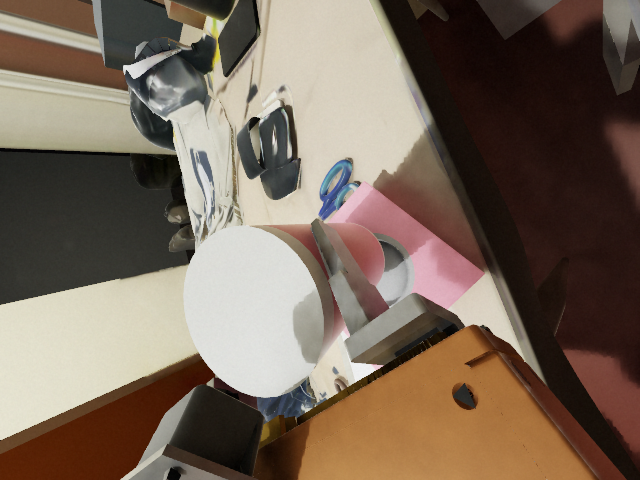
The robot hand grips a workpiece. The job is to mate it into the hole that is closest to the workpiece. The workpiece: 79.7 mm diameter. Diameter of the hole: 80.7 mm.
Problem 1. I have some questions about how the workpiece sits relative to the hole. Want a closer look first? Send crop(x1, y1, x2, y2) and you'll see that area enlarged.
crop(200, 80, 500, 380)
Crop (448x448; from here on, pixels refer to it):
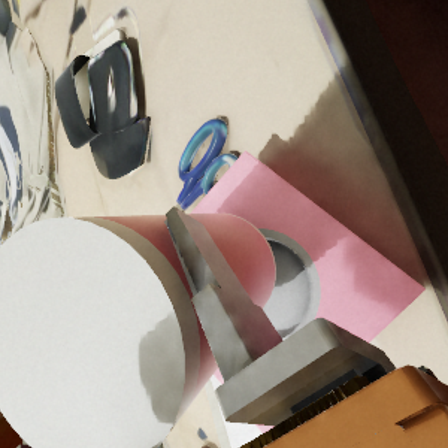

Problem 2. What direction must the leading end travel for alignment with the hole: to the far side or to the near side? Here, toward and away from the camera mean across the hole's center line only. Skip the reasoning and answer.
near side

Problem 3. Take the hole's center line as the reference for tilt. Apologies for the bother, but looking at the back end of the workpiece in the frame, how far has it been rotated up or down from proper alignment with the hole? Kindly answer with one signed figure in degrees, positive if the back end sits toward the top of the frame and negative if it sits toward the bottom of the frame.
-14°

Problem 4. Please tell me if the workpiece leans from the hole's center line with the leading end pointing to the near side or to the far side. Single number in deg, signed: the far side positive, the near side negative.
5

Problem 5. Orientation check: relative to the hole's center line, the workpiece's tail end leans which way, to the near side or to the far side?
near side

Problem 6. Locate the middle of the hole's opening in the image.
x=254, y=288

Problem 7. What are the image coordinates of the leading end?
x=218, y=269

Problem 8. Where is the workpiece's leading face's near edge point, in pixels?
x=275, y=283

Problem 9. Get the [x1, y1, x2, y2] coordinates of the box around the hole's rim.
[205, 236, 310, 343]

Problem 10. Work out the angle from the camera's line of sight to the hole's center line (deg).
14 degrees

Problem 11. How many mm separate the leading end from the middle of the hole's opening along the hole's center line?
Can't tell exactly from nearly end-on: roughly 25 to 55 mm. A side view would settle it.

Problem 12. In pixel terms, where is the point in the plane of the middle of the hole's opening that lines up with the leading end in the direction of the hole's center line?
x=231, y=273

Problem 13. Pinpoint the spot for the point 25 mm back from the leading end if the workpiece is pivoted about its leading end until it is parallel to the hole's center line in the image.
x=205, y=265
